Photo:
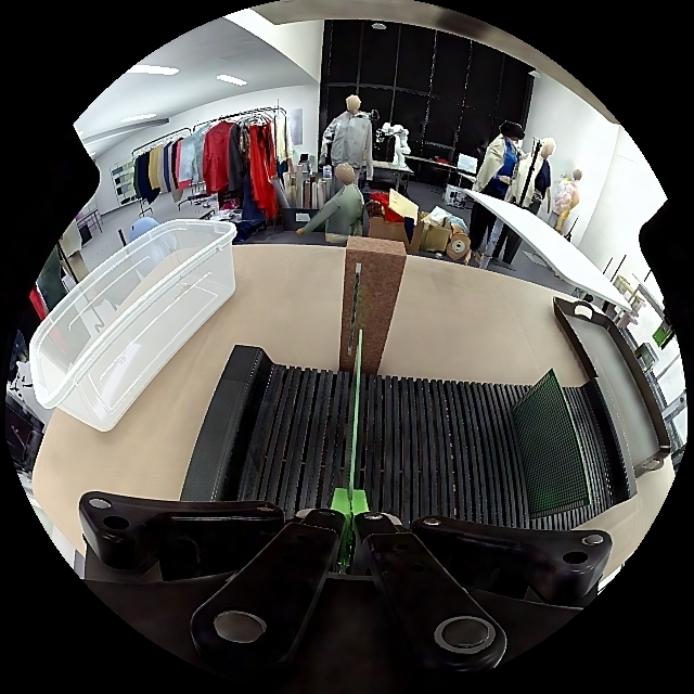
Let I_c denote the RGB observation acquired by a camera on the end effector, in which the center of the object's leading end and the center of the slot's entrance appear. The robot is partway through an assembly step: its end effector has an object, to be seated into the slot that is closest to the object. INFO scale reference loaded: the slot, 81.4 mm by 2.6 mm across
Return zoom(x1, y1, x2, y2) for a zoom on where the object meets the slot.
zoom(170, 190, 530, 550)
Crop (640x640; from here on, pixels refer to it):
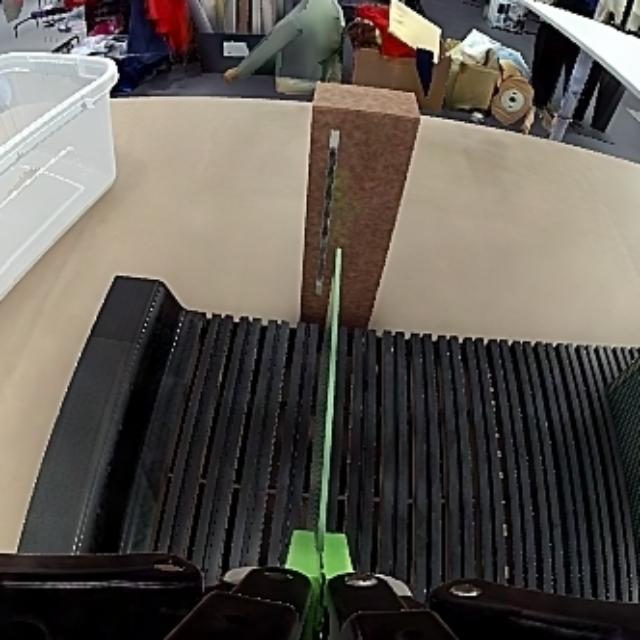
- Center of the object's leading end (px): (328, 317)
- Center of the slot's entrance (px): (325, 225)
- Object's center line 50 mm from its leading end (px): (321, 424)
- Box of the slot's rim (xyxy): [316, 147, 337, 285]
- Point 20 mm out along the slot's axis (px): (322, 258)
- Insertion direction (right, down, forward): [0.08, -0.76, 0.65]
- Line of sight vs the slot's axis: 42 degrees
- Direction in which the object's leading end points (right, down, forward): [0.07, -0.72, 0.69]
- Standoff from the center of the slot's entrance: 33 mm
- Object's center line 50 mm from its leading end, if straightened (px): (319, 426)
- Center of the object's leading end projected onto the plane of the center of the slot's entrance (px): (332, 260)
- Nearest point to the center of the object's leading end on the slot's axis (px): (320, 283)

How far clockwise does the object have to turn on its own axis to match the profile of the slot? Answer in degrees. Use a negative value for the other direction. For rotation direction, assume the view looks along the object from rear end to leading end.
0

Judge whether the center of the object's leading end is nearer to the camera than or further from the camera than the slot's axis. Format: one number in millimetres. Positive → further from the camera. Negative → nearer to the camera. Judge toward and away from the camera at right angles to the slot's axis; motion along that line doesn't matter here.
22

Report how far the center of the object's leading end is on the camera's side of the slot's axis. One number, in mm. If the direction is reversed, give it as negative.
-22

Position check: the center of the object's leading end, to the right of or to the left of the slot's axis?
Right
